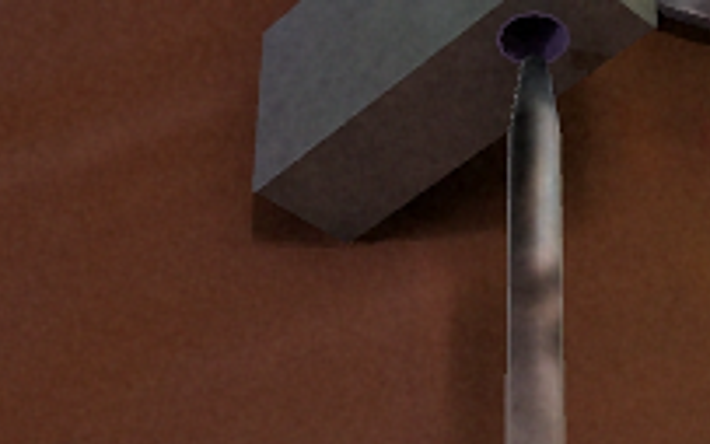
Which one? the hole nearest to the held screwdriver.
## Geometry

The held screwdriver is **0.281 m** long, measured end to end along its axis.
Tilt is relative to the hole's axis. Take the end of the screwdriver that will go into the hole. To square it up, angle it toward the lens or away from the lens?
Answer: Toward the lens
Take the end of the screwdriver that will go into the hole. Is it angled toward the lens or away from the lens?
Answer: Away from the lens
